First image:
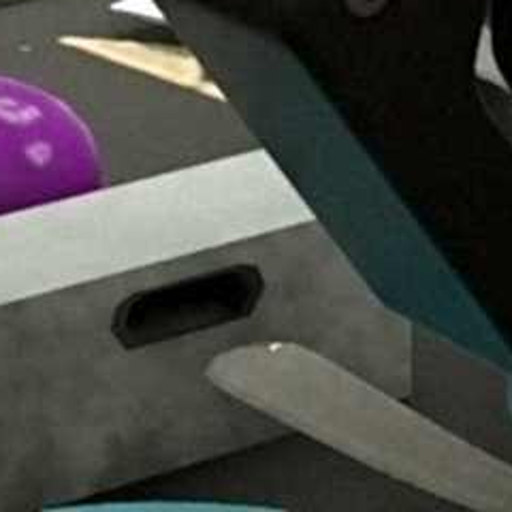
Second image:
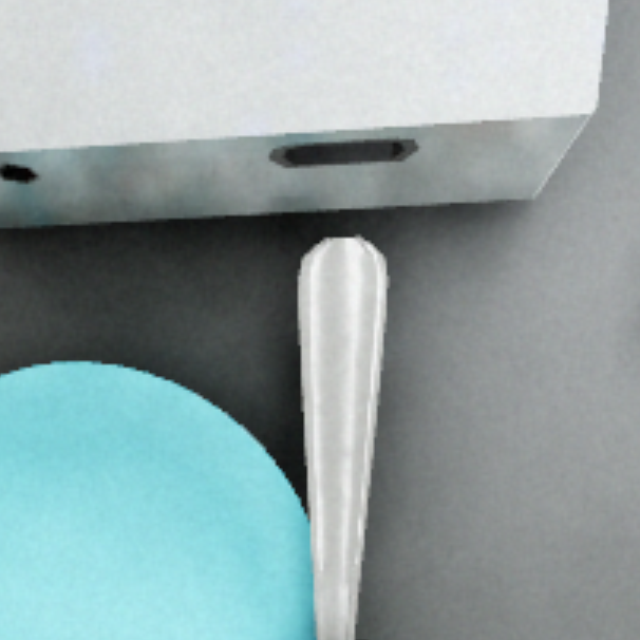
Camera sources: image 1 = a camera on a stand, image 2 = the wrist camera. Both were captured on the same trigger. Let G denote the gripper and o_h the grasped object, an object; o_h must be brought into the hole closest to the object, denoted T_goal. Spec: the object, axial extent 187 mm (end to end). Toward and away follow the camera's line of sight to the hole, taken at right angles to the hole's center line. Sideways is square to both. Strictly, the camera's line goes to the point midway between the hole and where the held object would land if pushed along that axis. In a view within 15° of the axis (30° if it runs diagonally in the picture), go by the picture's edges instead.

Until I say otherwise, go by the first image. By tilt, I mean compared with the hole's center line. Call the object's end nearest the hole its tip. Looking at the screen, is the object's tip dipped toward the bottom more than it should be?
No

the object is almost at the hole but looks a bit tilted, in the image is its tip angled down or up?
its tip is angled up.

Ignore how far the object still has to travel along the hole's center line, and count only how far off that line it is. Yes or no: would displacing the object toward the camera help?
Yes

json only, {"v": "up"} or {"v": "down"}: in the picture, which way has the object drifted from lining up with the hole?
{"v": "down"}

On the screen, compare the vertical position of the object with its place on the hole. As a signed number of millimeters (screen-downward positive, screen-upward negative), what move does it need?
-3 mm
